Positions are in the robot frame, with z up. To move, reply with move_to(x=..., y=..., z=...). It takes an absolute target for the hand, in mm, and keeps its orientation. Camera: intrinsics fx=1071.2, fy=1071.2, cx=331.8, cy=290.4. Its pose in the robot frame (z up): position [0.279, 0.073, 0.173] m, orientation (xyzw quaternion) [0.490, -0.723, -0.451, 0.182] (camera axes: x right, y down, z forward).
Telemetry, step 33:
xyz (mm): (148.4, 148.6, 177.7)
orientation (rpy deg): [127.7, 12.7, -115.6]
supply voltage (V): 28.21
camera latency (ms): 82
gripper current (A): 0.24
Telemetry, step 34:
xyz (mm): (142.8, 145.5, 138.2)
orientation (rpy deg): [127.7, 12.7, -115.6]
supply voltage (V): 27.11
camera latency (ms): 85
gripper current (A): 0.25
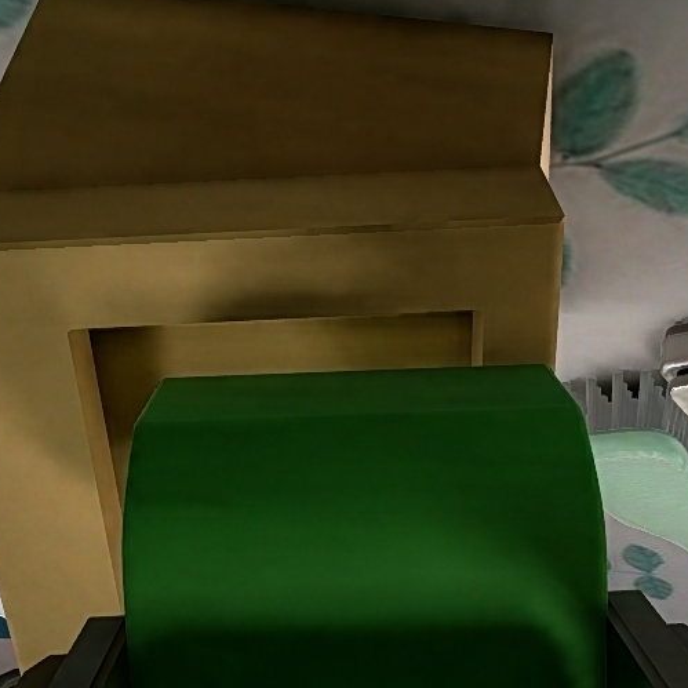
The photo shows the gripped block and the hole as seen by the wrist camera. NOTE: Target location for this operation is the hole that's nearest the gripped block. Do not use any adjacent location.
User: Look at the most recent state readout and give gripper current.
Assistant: 0.25 A
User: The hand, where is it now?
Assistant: (142.8, 145.5, 138.2)
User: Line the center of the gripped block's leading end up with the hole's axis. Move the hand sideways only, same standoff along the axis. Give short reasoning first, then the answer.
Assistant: Now at (142.8, 145.5, 138.2)
Move by (9.1, 9.0, 0.3)
x: 142.8 + 9.1 = 151.9
y: 145.5 + 9.0 = 154.5
z: 138.2 + 0.3 = 138.5
Final answer: move_to(x=151.9, y=154.5, z=138.5)
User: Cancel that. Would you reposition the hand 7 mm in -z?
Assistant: move_to(x=142.8, y=145.5, z=131.2)
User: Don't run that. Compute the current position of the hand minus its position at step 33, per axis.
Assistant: (-5.6, -3.1, -39.5)
